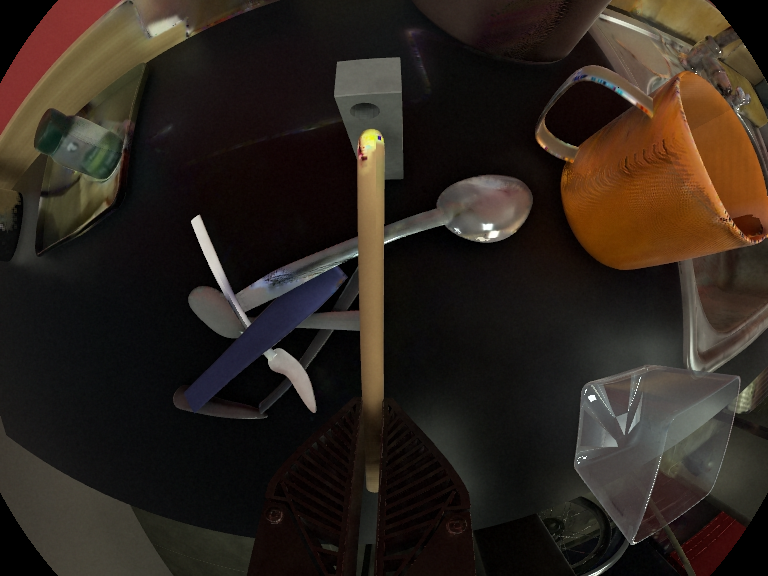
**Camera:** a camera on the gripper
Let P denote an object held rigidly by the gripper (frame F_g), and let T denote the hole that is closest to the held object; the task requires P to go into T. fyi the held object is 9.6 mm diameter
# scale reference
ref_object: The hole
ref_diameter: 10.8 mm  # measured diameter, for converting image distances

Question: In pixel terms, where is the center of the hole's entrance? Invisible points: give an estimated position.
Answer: (364, 111)
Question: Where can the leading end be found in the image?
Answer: (371, 130)
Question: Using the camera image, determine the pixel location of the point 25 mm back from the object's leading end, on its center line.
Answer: (371, 194)
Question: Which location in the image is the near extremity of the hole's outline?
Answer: (364, 102)
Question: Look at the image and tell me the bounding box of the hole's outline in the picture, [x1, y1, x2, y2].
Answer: [349, 102, 379, 119]
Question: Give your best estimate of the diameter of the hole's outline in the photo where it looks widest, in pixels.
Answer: 30
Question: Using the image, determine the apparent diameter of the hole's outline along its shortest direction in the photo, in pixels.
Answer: 16
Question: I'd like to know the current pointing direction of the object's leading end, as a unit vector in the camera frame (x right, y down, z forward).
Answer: [-0.01, -1.00, -0.04]
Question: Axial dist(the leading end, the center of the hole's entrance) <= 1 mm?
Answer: No
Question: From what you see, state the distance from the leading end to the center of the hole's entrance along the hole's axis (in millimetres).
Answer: 5
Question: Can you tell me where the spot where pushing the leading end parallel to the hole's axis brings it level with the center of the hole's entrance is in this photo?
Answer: (371, 118)
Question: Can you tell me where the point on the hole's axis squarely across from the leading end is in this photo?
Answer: (364, 123)
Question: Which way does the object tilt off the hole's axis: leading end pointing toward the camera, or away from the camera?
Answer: Toward
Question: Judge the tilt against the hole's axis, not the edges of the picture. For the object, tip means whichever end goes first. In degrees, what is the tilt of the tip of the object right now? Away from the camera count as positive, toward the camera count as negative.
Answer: -3°
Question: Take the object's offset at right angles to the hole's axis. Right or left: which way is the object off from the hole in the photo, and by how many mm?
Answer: Right, 2 mm
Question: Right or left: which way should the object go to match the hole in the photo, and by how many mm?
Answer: Left, 2 mm
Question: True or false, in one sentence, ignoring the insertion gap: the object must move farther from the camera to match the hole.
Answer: False, it must not move farther from the camera.
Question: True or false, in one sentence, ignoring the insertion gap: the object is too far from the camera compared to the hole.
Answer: True, it is too far from the camera.
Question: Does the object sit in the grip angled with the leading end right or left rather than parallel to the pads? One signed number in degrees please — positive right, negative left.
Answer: 0
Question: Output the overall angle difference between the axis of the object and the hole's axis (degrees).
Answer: 3
